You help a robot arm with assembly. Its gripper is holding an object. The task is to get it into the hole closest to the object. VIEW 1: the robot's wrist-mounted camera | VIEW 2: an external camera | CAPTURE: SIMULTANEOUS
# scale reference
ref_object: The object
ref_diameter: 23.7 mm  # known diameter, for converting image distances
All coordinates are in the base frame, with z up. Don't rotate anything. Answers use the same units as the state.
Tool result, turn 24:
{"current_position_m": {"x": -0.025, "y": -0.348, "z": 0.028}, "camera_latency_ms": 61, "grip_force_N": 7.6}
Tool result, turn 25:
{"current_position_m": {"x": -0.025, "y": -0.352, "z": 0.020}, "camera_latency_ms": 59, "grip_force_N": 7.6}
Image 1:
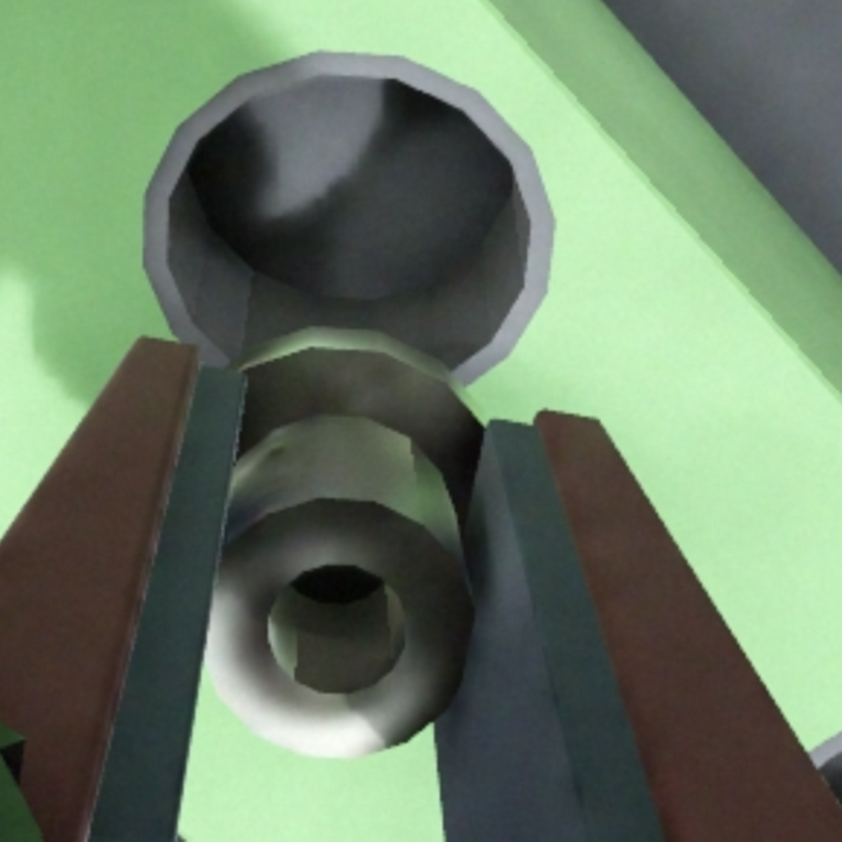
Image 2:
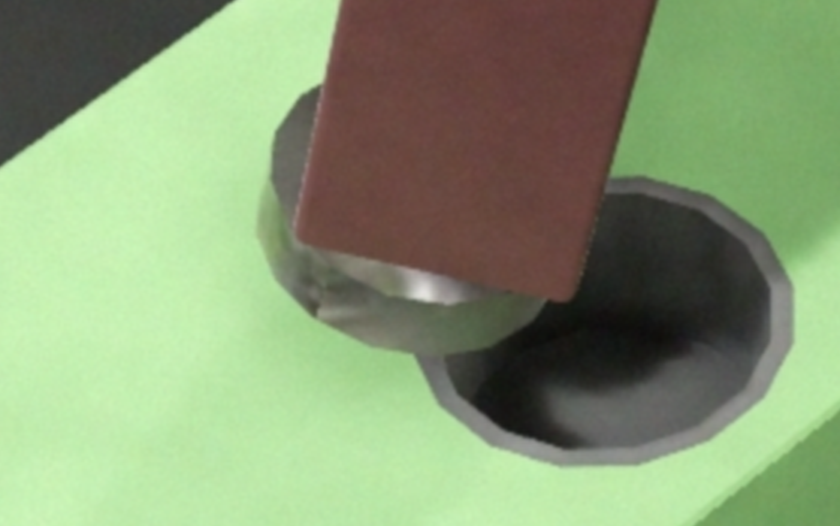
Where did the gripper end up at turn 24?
{"x": -0.025, "y": -0.348, "z": 0.028}
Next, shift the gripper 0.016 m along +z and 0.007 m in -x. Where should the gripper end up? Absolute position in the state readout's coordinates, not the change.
{"x": -0.032, "y": -0.352, "z": 0.036}
